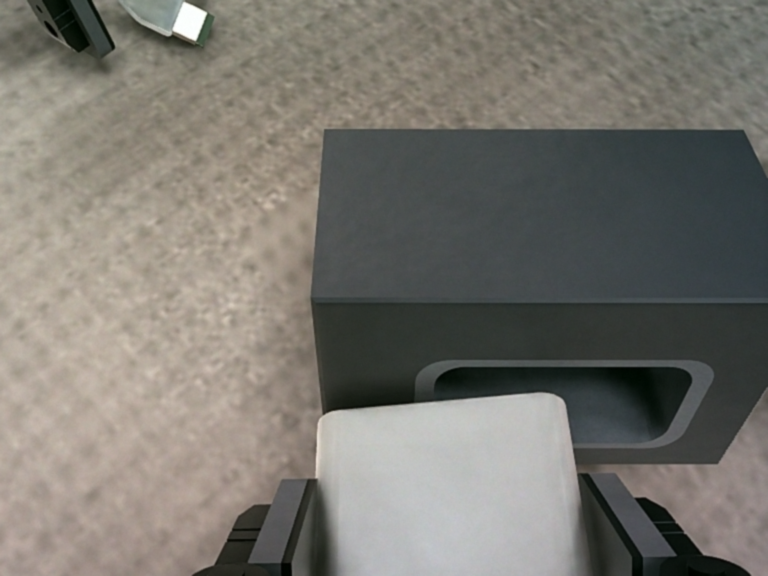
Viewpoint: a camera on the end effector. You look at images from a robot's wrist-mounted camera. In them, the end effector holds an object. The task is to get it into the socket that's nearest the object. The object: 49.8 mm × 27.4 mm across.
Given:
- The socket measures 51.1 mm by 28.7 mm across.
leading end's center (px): (443, 429)
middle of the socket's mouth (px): (555, 407)
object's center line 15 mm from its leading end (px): (447, 499)
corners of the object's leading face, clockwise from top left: (311, 410), (565, 388), (563, 447), (340, 464)
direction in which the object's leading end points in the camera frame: [-0.01, -0.81, 0.58]
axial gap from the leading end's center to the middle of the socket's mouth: 2.4 mm
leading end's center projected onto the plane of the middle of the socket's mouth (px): (443, 420)
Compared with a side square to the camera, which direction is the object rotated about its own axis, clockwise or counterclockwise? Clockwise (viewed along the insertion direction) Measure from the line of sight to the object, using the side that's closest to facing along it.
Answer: counterclockwise
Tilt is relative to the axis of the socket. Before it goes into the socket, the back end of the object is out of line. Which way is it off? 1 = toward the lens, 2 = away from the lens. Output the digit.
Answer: 2
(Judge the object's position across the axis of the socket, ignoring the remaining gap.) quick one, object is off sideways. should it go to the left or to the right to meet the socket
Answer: to the right
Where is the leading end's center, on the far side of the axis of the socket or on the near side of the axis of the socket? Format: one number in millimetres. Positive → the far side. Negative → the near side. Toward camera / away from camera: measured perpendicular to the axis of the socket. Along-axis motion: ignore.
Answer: 0.8
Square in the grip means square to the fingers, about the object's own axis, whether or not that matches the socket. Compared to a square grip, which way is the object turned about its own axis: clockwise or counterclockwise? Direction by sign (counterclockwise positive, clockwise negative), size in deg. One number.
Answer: 7.6
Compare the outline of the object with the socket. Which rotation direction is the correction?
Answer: Clockwise
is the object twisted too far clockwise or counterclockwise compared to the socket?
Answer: counterclockwise
